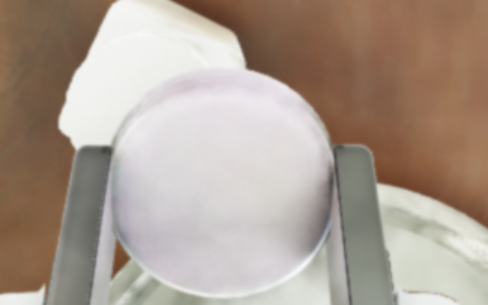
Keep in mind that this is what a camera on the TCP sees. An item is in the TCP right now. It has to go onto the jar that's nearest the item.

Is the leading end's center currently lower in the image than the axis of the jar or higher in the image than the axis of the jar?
Lower

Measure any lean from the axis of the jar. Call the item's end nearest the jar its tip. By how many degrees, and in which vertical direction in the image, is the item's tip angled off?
8.4° up

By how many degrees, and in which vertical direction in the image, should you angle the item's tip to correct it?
8.4° down

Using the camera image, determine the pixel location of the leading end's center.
(221, 174)

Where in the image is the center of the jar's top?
(142, 112)

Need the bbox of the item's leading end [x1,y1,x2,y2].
[107, 66, 334, 273]

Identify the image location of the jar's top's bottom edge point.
(143, 188)

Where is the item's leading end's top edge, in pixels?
(221, 64)

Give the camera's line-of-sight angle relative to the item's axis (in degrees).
24.6

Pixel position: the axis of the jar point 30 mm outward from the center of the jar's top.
(129, 141)

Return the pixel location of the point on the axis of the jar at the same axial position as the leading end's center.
(123, 155)

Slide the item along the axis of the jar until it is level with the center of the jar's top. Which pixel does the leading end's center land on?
(219, 128)

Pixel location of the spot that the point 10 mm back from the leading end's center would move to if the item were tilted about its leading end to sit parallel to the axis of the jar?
(222, 189)

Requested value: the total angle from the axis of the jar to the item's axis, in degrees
8.4
